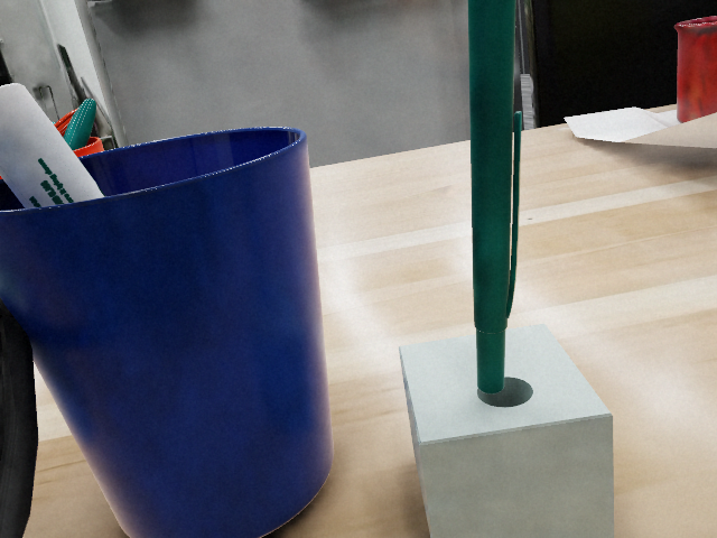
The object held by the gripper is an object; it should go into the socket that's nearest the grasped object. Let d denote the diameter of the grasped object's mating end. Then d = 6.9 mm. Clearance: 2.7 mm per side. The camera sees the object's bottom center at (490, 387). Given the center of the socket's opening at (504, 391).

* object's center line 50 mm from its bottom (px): (492, 170)
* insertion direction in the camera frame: [0.15, 0.92, 0.35]
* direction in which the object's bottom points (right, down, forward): [0.08, 0.91, 0.41]
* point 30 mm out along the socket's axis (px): (494, 268)
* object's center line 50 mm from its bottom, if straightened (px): (470, 168)
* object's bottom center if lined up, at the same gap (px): (504, 384)
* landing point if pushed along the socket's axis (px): (491, 394)
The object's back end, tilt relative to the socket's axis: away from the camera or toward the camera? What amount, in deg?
toward, 3°
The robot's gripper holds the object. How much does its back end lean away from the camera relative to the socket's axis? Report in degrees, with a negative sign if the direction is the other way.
-3
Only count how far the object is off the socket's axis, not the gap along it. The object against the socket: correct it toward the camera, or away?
away
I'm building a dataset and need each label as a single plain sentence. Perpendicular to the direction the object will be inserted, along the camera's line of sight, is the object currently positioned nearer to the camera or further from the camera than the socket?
It is positioned nearer to the camera.
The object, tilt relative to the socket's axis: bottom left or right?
left
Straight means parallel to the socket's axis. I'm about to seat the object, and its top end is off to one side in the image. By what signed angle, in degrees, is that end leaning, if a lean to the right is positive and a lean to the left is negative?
5°
